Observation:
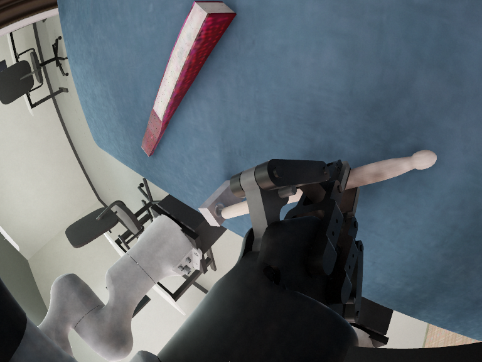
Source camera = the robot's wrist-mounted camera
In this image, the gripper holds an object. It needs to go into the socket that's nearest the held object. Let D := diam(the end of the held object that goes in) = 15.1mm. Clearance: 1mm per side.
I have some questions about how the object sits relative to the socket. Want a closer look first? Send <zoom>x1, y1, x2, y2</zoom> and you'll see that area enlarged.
<zoom>200, 150, 300, 250</zoom>
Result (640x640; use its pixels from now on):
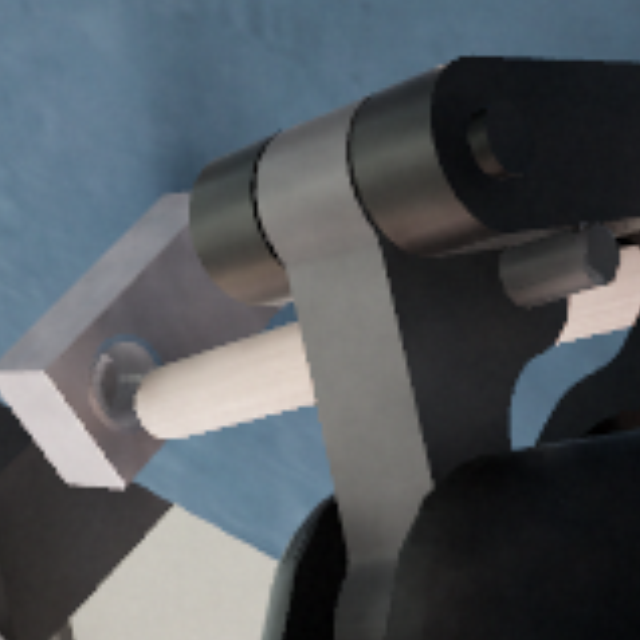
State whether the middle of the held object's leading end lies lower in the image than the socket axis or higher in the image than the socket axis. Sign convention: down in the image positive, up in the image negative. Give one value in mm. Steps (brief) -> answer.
Leading end at (160, 405), socket at (127, 383)
Gap along the axis ≈ 5.6 mm
Pushed straight in, it lands at (143, 405)
Its miss has a component of 21.5 px down in the image
Scale that way ≈ 4.9 px/mm
Offset = 21.5 / 4.9 = 4.4 mm
=> 4.4
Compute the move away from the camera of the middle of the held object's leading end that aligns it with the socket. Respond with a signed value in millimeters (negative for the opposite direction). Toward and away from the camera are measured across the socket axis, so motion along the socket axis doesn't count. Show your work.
Leading end at (160, 405), socket at (127, 383)
Gap along the axis ≈ 5.6 mm
Pushed straight in, it lands at (143, 405)
Its miss has a component of 15.6 px away from the camera
Scale that way ≈ 3.88 px/mm
Offset = 15.6 / 3.88 = 4.0 mm
=> -4.0
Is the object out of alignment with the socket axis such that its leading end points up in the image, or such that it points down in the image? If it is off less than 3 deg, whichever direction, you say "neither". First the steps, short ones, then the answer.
Leading end at (160, 405)
50 mm back along its center line: (326, 364)
If it were straight, that would be at (338, 405)
The difference has a component of 41.7 px up in the image
At about 5.67 px/mm, that's 41.7 / 5.67 = 7.4 mm
Its tail end leans asin(7.4 / 50) = 9° that way, so its leading end points down in the image
=> Down
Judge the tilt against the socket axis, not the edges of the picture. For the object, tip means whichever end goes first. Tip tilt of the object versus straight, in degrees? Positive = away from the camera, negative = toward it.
+3°
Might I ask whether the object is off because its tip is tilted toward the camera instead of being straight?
No
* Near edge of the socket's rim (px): (93, 383)
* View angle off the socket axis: 37 deg
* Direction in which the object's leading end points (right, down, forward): [-0.64, 0.25, 0.73]
